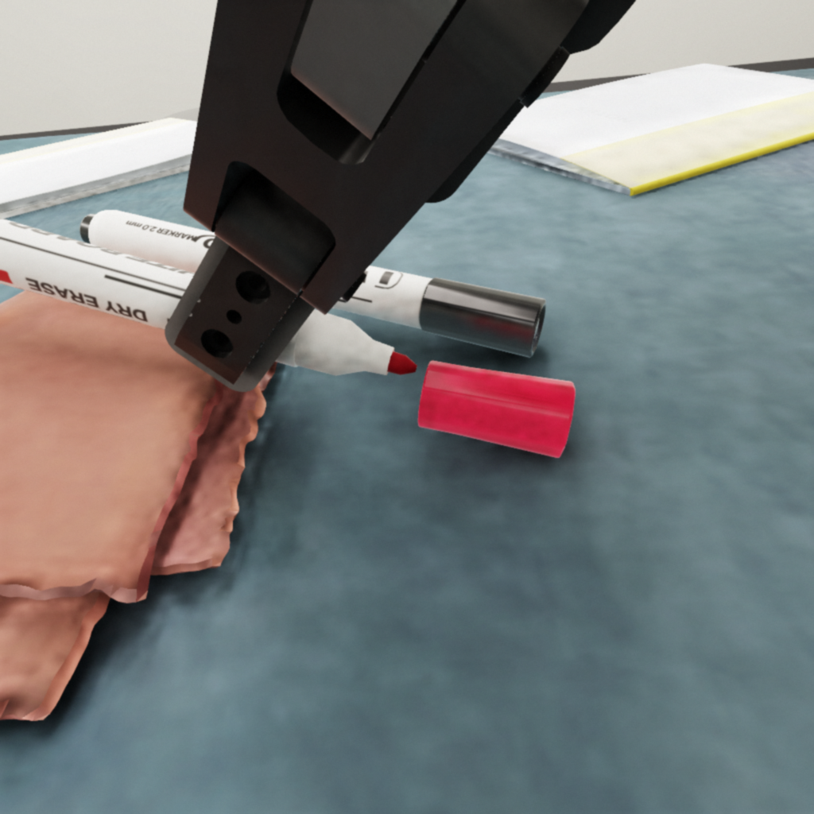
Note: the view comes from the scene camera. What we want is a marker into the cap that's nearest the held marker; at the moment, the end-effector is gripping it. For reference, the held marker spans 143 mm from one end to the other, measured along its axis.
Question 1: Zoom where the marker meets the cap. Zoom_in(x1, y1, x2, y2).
zoom_in(290, 250, 470, 430)
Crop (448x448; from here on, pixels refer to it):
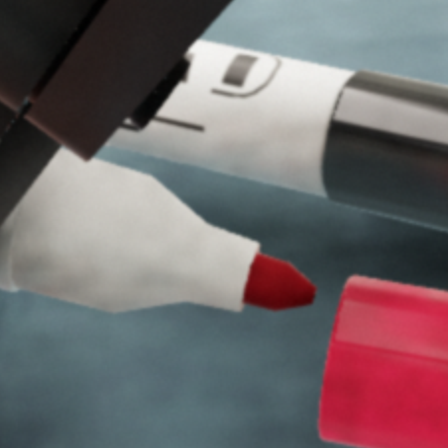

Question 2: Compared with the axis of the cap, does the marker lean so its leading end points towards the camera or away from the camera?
Away

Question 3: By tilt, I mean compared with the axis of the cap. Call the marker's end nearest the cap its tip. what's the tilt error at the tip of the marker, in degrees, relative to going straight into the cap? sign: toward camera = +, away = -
-4°

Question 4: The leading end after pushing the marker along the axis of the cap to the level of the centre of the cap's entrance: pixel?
(347, 302)

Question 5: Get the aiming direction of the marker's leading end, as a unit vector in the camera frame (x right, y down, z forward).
[0.96, 0.28, -0.04]

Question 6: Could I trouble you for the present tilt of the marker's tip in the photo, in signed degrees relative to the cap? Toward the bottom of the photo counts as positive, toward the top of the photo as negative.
+5°

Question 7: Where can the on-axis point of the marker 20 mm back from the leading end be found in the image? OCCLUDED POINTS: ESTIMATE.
(100, 235)

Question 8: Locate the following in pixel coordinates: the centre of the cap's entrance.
(335, 356)

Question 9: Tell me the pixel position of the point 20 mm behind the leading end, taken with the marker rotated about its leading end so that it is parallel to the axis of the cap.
(99, 256)

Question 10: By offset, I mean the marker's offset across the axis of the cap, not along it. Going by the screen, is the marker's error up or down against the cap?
The error is up on the screen.

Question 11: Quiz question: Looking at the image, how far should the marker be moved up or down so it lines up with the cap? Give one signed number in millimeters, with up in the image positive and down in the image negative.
-5.0 mm

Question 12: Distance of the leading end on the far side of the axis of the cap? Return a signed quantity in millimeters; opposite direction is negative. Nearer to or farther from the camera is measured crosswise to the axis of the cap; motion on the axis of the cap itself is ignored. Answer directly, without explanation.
1.5

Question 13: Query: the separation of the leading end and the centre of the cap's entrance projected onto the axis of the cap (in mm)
3.0 mm
